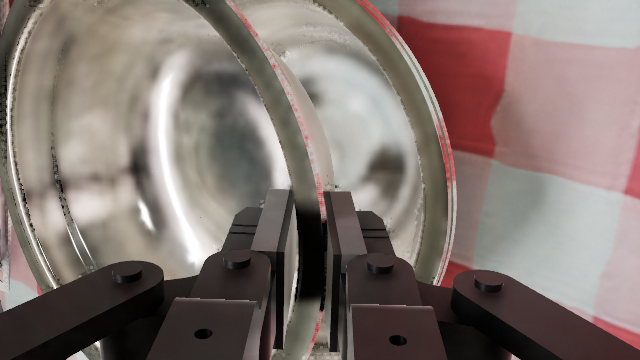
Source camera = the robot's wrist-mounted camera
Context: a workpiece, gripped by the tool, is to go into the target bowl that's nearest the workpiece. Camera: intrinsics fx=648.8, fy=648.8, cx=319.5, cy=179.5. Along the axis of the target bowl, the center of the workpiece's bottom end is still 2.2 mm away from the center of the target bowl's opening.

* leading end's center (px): (236, 162)
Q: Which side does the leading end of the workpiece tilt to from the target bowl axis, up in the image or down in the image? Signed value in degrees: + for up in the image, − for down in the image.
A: 0
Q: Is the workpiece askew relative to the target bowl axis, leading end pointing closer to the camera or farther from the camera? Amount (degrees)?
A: 0 degrees
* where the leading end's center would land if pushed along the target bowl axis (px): (241, 160)
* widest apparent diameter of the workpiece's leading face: 223 px
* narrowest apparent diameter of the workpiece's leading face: 156 px
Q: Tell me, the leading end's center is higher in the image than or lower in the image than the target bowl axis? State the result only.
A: higher
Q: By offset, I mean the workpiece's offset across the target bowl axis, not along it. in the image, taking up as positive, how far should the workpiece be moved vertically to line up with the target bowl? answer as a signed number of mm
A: -6.5 mm
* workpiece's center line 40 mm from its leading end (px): (137, 194)
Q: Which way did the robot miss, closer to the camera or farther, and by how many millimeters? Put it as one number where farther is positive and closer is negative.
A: +5.6 mm
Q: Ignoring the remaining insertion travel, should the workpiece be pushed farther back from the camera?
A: No.
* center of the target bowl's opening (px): (259, 175)
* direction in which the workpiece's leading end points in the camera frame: [0.59, -0.24, 0.77]
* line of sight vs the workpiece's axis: 46 degrees
